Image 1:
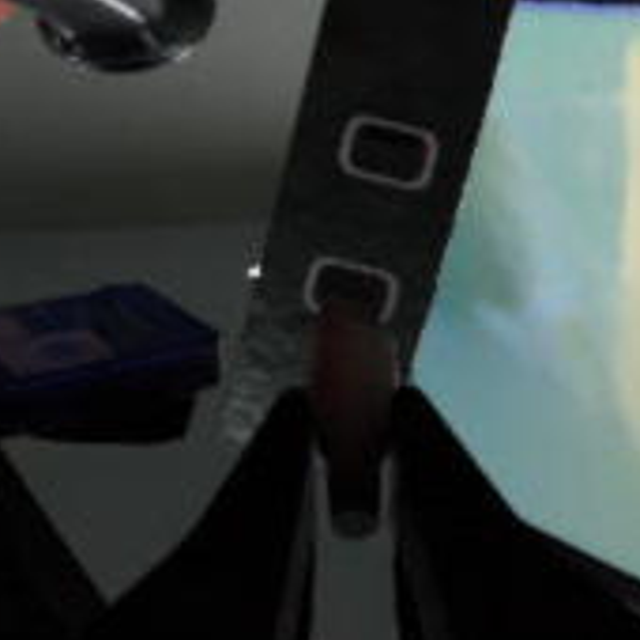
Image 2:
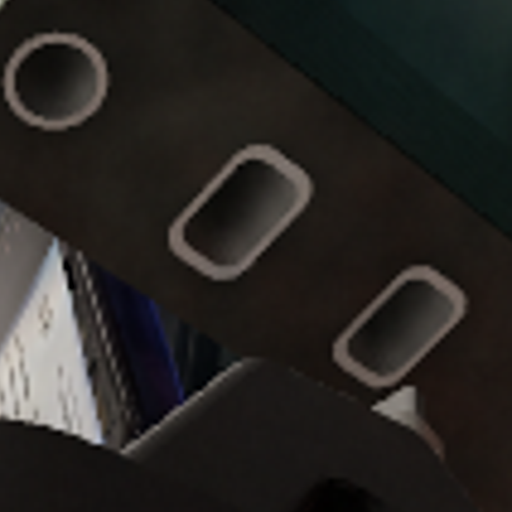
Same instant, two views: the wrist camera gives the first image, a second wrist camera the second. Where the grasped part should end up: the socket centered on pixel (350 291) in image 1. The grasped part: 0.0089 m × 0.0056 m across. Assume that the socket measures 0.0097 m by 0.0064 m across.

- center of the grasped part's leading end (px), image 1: (350, 302)
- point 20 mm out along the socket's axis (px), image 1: (337, 354)
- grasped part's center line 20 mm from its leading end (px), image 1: (352, 430)
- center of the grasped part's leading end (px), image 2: (382, 410)
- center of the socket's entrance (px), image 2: (240, 213)
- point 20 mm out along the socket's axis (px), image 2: (301, 347)
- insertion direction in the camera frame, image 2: [-0.28, -0.61, 0.74]
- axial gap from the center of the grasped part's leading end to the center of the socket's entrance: 0.0225 m
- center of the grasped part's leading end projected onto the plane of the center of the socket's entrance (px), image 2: (308, 258)
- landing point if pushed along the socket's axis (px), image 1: (363, 237)
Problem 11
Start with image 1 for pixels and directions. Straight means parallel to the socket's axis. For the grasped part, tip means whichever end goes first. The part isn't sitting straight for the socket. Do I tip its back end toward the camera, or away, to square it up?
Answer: Toward
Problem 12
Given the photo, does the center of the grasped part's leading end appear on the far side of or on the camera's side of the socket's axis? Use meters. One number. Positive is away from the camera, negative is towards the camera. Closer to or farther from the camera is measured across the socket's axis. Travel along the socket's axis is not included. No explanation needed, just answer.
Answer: -0.0077
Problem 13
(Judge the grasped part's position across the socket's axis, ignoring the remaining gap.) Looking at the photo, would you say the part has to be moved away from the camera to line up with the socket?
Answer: Yes
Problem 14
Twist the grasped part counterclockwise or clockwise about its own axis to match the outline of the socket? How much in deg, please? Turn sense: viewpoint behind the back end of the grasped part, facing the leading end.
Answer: 9.7 deg counterclockwise
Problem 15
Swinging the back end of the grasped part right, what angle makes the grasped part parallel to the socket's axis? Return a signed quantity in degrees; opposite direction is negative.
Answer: -8.1
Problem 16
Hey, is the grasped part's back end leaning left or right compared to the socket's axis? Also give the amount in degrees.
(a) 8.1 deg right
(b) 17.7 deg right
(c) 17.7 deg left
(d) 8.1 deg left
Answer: a
